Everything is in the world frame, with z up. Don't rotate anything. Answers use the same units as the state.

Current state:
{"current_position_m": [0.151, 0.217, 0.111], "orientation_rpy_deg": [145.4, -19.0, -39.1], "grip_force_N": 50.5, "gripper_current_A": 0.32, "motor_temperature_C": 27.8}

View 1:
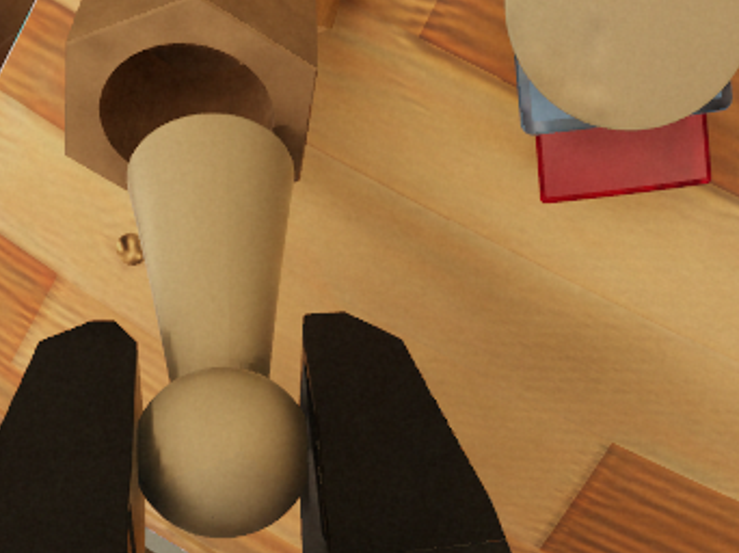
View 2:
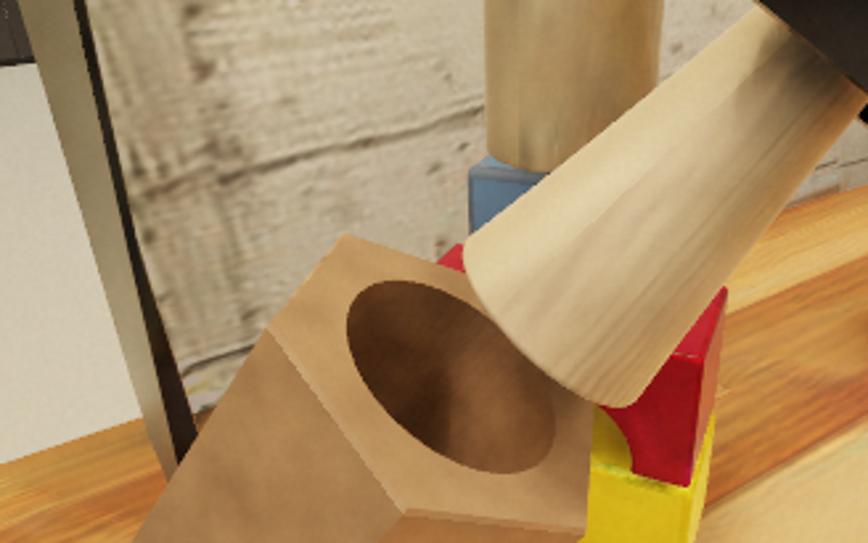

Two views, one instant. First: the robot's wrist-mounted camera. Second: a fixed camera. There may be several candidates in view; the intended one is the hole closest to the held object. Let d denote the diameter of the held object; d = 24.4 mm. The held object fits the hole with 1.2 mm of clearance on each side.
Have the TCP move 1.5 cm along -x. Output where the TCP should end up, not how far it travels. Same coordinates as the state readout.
[0.136, 0.217, 0.111]
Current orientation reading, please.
[145.4, -19.0, -39.1]
